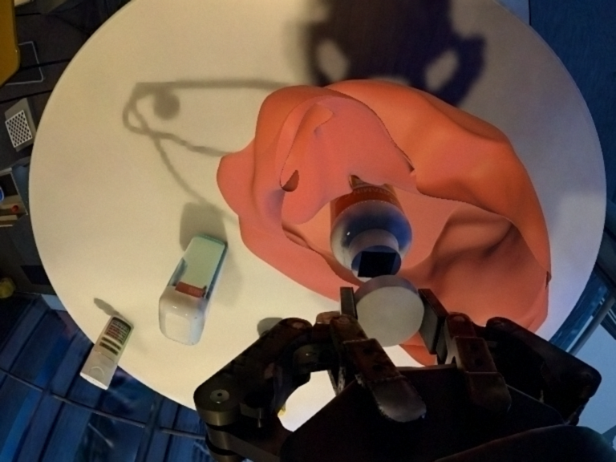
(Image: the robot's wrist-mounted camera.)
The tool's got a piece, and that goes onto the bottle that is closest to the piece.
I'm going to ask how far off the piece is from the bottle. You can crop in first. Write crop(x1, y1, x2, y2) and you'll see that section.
crop(290, 210, 420, 340)
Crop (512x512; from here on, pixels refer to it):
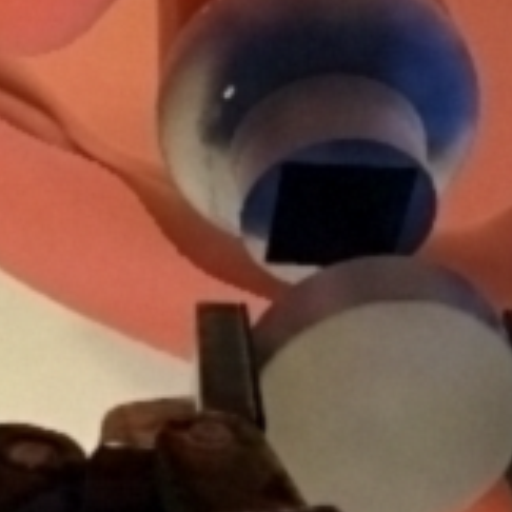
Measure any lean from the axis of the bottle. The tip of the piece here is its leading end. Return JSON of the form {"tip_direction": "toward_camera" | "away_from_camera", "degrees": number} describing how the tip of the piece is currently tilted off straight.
{"tip_direction": "away_from_camera", "degrees": 18}
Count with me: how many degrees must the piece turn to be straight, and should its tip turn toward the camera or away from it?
18 degrees, toward the camera.
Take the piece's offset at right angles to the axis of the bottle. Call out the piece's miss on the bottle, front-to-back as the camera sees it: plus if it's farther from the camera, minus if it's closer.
+7 mm
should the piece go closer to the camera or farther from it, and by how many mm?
closer to the camera, 7 mm
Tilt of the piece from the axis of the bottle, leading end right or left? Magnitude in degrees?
left, 3°
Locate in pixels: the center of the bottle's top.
(339, 217)
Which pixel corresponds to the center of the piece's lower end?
(373, 380)
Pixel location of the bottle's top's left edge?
(241, 238)
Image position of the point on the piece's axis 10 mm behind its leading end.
(384, 419)
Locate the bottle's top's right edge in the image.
(437, 196)
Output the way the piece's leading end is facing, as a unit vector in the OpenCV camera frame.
[0.08, -0.30, 0.95]
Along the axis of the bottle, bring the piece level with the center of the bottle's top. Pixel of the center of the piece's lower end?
(347, 247)
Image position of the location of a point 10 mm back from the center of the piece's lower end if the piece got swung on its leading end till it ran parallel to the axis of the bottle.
(383, 436)
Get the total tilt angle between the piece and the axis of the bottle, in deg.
18°
